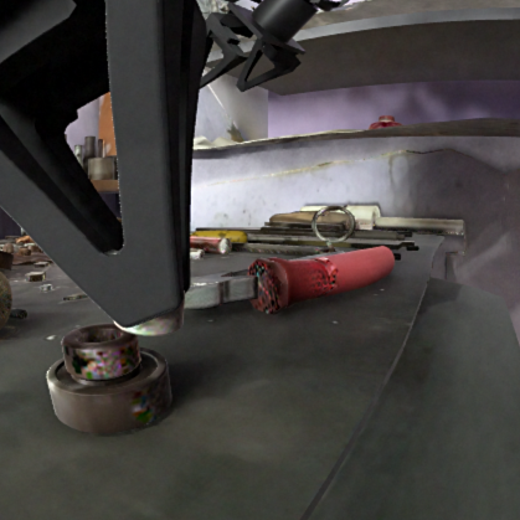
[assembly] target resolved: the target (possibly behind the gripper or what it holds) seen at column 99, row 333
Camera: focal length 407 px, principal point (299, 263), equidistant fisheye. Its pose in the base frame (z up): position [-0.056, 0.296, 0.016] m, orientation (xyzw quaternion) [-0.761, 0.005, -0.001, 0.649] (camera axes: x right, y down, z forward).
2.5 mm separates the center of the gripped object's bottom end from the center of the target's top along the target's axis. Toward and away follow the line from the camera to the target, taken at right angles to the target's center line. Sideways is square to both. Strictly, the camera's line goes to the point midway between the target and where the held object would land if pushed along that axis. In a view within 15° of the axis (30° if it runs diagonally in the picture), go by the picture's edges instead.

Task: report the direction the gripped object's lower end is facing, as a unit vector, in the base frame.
[-0.14, -0.01, -0.99]
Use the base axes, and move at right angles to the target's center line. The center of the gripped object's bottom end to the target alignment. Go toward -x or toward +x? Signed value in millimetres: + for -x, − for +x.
12.9
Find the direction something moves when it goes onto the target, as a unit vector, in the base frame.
[0.00, 0.00, -1.00]
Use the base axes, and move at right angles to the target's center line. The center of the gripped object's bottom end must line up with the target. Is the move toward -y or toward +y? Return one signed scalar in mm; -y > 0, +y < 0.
0.7
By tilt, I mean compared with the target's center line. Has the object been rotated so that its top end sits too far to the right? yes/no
yes
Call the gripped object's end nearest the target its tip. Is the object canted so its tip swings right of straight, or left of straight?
Left
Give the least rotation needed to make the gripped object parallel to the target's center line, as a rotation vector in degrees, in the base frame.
[0, -8, 0]
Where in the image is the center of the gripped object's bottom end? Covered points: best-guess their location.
(148, 324)
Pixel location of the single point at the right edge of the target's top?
(137, 330)
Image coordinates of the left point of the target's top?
(60, 337)
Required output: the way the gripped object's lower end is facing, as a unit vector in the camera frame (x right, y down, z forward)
[-0.14, 0.98, 0.15]
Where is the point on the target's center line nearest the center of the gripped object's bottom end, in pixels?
(97, 323)
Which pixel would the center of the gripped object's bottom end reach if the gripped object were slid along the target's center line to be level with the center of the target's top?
(149, 335)
